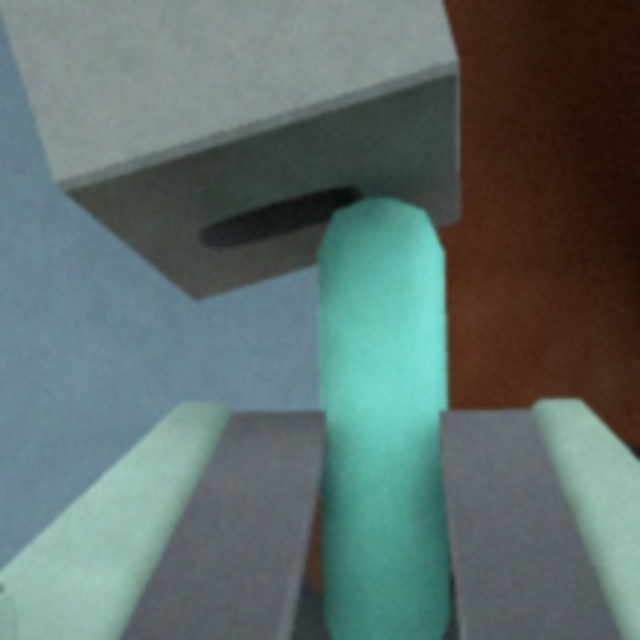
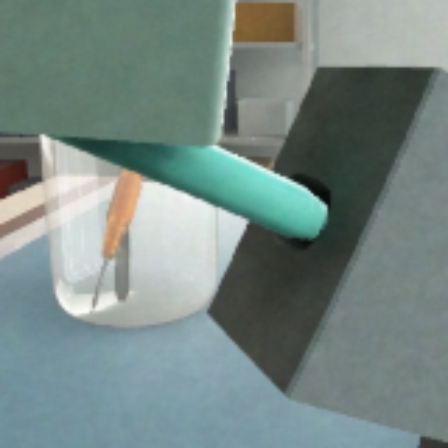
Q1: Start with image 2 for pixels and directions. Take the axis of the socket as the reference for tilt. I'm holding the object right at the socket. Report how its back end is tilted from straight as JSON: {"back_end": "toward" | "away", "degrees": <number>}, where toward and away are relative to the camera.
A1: {"back_end": "away", "degrees": 16}
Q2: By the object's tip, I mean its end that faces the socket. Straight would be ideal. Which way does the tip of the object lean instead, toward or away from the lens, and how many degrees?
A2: Toward the lens, 16°
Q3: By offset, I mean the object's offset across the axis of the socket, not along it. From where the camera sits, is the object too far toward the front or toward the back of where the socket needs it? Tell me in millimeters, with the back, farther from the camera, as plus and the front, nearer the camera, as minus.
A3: -8 mm
